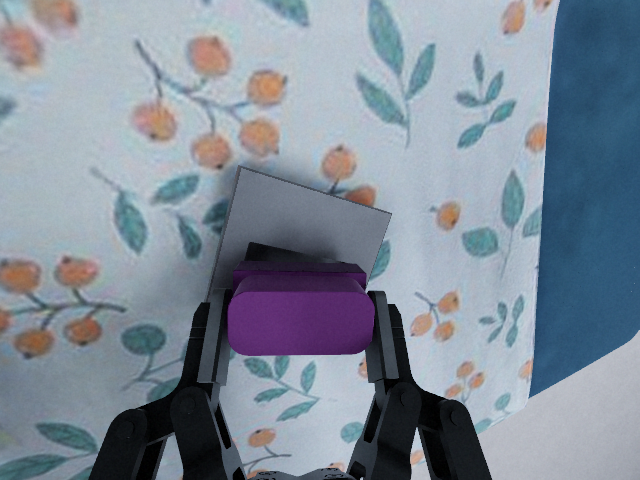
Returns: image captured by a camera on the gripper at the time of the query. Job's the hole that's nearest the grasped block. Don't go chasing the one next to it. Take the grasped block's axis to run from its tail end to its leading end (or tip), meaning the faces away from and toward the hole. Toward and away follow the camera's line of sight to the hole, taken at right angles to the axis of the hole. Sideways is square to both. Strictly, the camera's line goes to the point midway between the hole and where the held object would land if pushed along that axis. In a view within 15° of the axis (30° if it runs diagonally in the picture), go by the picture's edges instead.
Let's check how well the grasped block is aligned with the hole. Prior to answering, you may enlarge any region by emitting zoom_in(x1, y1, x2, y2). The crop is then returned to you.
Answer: zoom_in(190, 130, 430, 370)
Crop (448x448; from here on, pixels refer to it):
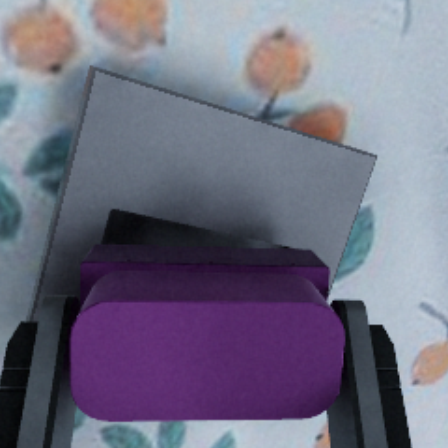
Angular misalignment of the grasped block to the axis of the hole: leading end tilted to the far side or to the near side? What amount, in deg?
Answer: far side, 11°
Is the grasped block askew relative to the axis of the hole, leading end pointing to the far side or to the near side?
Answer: far side
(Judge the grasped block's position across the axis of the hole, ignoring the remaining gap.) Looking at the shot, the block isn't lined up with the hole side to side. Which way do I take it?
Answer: Right
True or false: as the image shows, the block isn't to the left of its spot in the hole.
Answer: False
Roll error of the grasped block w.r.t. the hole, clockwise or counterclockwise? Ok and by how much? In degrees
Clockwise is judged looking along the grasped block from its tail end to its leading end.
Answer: counterclockwise, 14°
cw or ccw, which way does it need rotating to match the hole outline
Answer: cw
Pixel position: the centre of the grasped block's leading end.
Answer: (203, 299)
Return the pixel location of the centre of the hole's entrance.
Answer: (201, 282)
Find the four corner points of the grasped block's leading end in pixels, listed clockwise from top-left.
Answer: (92, 243), (313, 249), (305, 351), (91, 350)
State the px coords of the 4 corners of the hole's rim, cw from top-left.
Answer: (110, 207), (310, 251), (278, 345), (81, 317)
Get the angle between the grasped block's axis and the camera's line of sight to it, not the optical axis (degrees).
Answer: 19°
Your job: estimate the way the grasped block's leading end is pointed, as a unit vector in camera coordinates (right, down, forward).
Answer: [-0.11, -0.16, 0.98]
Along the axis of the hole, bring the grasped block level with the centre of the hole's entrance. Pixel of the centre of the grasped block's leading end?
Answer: (195, 286)
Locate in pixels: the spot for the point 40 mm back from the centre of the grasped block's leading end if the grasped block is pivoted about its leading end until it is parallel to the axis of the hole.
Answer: (245, 373)
